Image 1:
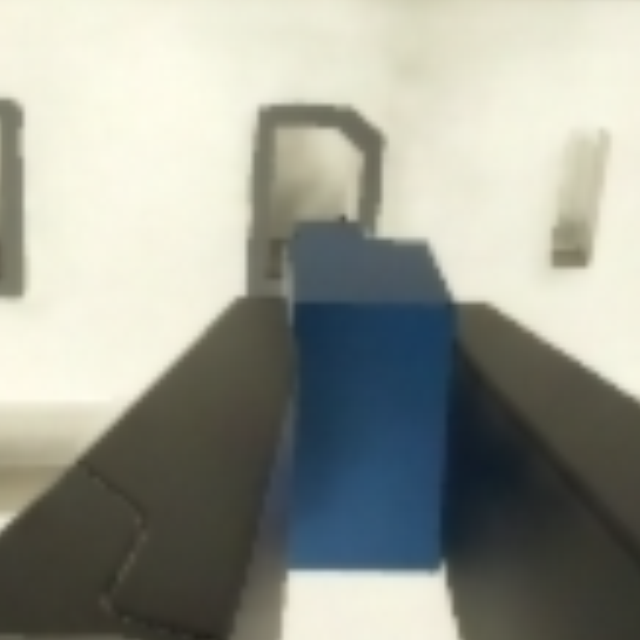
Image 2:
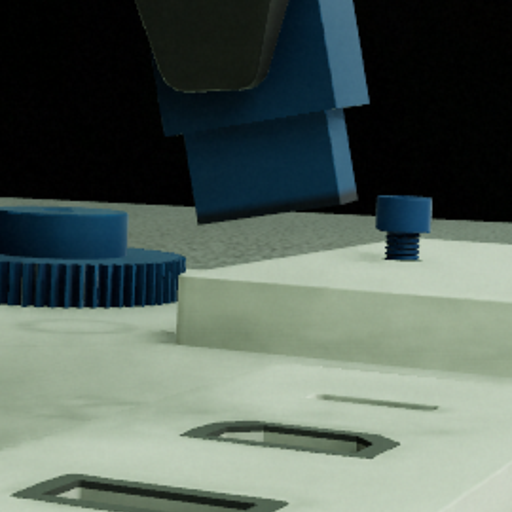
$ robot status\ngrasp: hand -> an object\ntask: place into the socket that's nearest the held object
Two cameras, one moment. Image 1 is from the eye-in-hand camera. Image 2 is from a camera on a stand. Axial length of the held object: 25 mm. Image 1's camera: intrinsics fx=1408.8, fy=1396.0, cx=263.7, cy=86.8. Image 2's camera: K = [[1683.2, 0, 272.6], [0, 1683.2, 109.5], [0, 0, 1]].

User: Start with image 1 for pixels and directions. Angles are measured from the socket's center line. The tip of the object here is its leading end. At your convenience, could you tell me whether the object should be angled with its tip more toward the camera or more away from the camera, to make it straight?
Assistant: Toward

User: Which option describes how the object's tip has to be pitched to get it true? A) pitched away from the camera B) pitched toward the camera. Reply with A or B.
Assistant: B

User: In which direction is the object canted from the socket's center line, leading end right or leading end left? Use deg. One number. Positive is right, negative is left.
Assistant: 1

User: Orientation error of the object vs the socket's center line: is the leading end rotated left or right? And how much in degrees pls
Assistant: 1° right

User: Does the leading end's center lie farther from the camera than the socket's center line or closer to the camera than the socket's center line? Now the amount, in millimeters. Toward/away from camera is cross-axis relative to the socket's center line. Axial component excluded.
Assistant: 2 mm closer

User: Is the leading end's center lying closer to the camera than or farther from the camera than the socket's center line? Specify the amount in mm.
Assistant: 2 mm closer
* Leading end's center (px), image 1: [341, 313]
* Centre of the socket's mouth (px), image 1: [315, 204]
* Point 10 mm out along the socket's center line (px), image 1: [326, 250]
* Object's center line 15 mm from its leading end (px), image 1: [356, 382]
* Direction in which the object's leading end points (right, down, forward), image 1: [-0.02, -0.21, 0.98]
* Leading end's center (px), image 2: [282, 211]
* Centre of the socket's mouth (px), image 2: [294, 437]
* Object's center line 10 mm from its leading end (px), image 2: [268, 124]
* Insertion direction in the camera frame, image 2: [-0.04, 1.00, -0.01]
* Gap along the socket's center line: 26 mm
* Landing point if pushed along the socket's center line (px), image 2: [273, 436]
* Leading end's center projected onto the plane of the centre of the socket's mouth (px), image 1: [308, 185]
